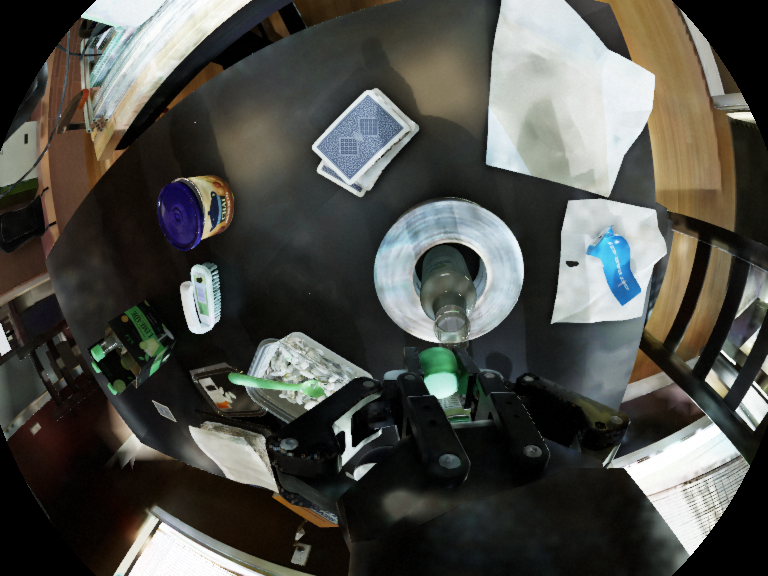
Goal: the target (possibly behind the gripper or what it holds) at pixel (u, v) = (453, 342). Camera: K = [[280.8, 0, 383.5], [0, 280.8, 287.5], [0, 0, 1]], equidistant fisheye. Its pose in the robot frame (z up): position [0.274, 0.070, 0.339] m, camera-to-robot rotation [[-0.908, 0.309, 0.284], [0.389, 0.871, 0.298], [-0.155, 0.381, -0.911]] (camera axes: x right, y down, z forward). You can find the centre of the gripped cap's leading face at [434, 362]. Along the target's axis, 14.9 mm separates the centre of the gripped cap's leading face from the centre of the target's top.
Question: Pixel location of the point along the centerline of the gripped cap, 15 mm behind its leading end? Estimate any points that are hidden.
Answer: [438, 381]
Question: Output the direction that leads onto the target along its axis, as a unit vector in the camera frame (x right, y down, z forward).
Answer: [0.16, -0.38, 0.91]
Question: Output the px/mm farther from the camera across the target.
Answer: 1.3
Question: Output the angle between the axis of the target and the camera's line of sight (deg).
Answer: 34 deg
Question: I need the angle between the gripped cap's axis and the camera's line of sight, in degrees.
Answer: 45 deg
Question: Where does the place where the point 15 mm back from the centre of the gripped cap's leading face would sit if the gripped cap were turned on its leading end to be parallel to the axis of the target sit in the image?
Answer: [434, 379]
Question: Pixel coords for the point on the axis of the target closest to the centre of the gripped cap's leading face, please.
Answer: [455, 356]
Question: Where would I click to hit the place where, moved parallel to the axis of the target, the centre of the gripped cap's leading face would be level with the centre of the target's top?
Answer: [434, 348]
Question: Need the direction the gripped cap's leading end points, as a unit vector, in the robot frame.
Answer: [0.09, -0.16, -0.98]
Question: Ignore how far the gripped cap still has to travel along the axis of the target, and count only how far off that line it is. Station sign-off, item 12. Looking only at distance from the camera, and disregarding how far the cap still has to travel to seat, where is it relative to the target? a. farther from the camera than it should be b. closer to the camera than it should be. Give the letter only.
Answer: a
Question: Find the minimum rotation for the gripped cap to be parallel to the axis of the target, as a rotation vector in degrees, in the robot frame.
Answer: [9, 5, 0]
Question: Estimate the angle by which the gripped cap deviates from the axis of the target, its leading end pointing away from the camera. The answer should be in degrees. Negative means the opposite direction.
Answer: -8
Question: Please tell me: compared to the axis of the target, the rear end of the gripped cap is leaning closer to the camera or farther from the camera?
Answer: Farther
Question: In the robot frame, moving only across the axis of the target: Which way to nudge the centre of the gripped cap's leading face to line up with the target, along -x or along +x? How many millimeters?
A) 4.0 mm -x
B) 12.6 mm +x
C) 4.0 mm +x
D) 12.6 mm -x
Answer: D
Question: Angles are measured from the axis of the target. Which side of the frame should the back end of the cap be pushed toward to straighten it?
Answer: Left
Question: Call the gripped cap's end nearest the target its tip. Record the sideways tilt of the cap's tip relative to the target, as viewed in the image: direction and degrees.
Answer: Left, 8°
